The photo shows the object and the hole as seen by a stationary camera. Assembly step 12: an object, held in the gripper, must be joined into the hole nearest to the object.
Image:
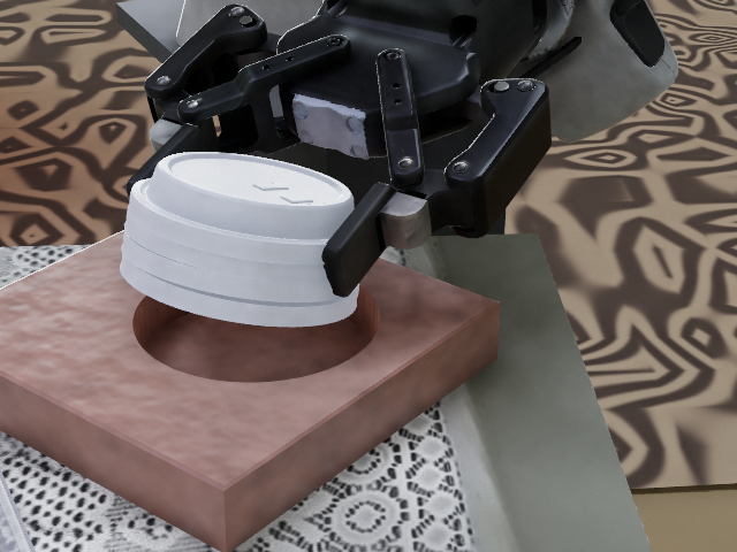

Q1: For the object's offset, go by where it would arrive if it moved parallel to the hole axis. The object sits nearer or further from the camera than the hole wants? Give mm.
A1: Further, 3.5 mm.
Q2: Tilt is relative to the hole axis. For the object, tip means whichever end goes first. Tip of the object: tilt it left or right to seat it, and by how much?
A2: Right by 11°
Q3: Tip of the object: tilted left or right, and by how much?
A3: Left by 11°
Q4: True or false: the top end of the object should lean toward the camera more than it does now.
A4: True
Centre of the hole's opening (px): (256, 316)
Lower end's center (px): (239, 285)
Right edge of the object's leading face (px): (356, 303)
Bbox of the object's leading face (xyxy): [119, 248, 356, 327]
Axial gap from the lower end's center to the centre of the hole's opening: 10.5 mm
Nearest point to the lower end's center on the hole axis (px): (256, 289)
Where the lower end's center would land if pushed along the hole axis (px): (240, 311)
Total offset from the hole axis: 6.7 mm
